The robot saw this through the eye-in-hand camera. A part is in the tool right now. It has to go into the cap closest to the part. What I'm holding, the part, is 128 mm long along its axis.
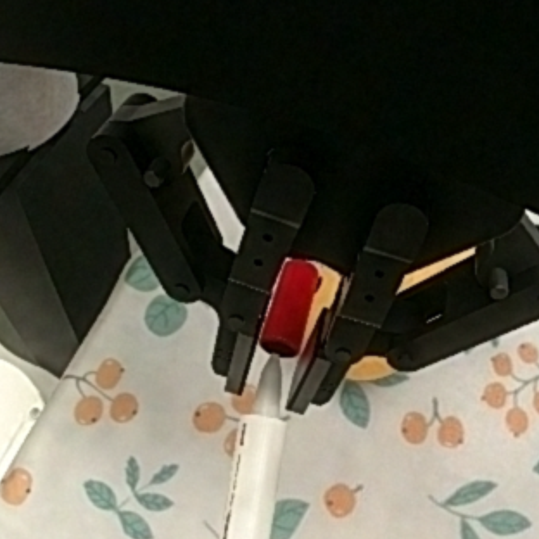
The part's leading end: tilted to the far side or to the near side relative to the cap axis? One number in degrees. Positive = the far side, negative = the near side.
-4
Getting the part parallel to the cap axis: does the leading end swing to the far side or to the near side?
far side
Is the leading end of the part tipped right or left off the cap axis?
left
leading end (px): (275, 354)
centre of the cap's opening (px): (278, 349)
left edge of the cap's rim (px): (261, 344)
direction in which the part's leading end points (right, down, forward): [0.16, -0.96, 0.22]
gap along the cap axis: 2.5 mm
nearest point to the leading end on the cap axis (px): (276, 355)
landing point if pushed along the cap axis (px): (276, 348)
